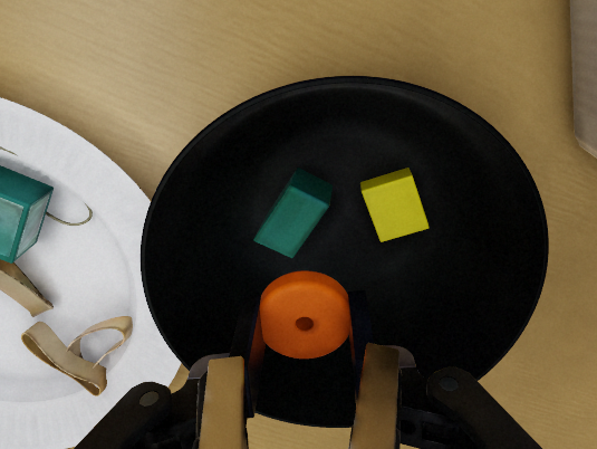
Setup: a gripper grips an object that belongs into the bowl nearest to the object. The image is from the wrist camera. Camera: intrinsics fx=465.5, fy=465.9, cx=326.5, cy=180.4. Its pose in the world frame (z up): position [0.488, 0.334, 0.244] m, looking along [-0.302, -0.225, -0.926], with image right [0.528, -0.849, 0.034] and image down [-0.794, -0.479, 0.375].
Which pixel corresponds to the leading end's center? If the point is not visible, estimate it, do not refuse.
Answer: [305, 307]
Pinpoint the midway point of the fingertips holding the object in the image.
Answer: [305, 313]
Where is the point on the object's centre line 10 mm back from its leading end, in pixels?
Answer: [304, 324]
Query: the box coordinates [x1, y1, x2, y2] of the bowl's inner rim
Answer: [146, 82, 543, 425]
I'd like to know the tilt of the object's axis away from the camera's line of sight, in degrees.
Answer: 39°
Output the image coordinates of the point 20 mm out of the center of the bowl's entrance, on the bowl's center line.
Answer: [350, 311]
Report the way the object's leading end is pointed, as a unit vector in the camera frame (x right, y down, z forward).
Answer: [-0.03, -0.40, 0.92]
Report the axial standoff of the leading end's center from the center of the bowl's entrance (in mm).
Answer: 14.8 mm
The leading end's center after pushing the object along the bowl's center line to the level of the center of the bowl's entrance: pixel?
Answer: [305, 285]
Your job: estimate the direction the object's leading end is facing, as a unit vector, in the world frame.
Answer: [0.03, 0.01, -1.00]
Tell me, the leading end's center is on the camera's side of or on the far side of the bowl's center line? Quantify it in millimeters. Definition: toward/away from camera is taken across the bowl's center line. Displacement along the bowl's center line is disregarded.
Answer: far side, 0.6 mm
